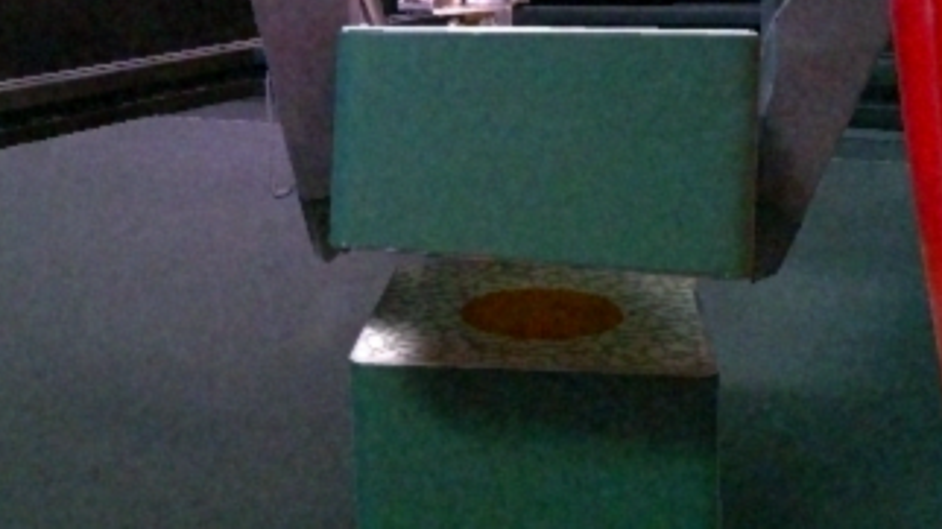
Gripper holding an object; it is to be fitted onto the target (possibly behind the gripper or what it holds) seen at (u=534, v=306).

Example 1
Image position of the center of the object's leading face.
[534, 250]
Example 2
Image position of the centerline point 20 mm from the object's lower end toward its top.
[545, 56]
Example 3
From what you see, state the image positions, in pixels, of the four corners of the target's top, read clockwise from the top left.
[396, 259], [694, 264], [724, 370], [342, 356]
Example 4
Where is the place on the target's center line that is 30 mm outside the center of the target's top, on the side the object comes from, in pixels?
[527, 43]
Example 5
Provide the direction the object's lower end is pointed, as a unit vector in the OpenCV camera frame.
[-0.06, 1.00, -0.02]
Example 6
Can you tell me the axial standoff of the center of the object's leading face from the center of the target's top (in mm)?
9.9 mm
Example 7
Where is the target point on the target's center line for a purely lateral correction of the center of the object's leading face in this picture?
[532, 221]
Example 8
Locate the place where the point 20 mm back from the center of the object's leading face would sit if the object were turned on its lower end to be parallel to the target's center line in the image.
[529, 57]
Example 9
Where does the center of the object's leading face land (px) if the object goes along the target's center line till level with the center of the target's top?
[537, 342]
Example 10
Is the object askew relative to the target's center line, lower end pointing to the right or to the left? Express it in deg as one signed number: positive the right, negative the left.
-5
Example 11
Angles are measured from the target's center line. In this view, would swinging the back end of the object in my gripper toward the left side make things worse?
No
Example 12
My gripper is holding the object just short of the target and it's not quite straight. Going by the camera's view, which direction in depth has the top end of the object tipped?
Away from the camera
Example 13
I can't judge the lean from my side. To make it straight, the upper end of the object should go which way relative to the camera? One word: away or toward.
toward
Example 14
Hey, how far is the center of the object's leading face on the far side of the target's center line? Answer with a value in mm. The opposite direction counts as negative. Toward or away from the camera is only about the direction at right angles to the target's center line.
-12.5
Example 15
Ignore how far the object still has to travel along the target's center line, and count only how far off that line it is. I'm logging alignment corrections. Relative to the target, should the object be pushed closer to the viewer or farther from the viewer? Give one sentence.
It should be pushed farther from the viewer.
